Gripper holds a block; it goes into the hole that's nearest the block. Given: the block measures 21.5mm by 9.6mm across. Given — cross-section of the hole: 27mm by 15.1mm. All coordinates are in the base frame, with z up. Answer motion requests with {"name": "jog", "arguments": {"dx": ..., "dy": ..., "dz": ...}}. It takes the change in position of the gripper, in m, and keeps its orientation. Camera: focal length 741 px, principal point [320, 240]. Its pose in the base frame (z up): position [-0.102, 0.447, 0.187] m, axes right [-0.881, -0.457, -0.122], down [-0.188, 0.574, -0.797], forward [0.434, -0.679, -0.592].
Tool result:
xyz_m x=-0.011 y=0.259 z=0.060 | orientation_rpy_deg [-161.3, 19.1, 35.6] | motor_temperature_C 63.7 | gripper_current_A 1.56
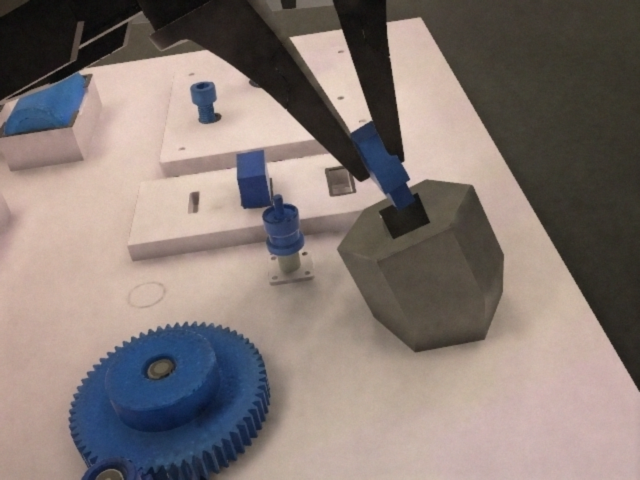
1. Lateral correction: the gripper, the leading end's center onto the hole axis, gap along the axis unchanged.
{"name": "jog", "arguments": {"dx": -0.002, "dy": 0.005, "dz": 0.001}}
